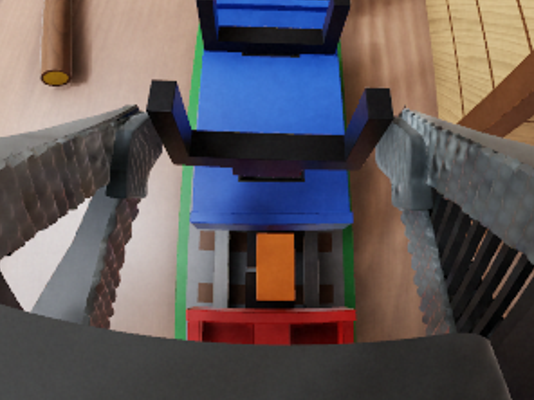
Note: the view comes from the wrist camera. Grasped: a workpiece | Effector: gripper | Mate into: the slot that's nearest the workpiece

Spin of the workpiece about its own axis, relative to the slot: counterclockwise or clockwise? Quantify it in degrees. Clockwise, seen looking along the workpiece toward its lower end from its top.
1.4° clockwise

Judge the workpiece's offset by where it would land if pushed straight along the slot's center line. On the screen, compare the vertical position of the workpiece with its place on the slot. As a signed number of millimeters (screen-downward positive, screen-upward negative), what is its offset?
+7 mm

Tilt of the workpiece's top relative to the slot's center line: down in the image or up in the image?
Up

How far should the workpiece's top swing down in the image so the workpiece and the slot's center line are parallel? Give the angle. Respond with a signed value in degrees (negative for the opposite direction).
3.6

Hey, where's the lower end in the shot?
[266, 166]

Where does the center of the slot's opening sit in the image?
[271, 166]

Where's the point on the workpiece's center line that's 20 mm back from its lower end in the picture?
[268, 141]

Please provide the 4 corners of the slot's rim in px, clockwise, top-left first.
[241, 153], [300, 153], [301, 179], [241, 178]

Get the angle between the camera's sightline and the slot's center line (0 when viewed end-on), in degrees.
16.2

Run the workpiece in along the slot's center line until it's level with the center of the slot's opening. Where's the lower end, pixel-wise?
[264, 183]

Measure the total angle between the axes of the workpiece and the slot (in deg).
3.6

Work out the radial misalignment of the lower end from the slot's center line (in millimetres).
7
